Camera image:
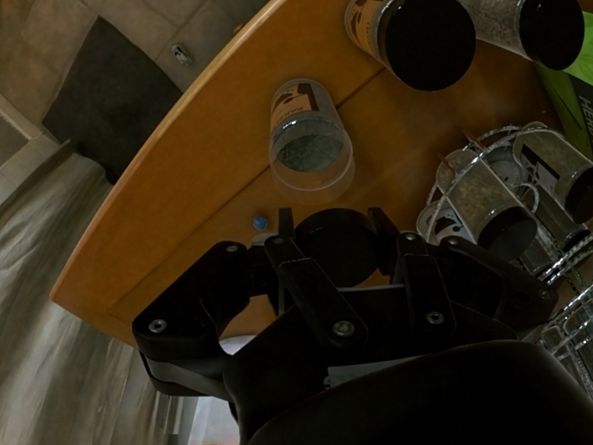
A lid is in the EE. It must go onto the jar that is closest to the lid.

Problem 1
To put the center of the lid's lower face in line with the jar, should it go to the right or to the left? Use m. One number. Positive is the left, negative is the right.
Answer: +0.0031

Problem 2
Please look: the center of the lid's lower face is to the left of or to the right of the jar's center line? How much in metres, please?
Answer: Right, 0.0031 m

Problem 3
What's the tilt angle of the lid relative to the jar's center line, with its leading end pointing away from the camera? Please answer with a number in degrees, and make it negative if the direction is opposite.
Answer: +4.9

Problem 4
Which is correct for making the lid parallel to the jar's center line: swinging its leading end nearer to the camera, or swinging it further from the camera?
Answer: Nearer

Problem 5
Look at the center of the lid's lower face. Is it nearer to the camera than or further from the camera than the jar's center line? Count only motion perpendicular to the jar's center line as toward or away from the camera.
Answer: Further
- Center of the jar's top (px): (311, 157)
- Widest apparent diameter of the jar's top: 84 px
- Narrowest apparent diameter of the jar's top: 73 px
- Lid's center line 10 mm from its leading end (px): (336, 258)
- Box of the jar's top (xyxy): [268, 117, 352, 192]
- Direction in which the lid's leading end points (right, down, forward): [0.00, -0.46, 0.89]
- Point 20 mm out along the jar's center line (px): (315, 179)
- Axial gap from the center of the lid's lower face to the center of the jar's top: 0.0303 m
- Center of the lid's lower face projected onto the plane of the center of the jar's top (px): (326, 206)
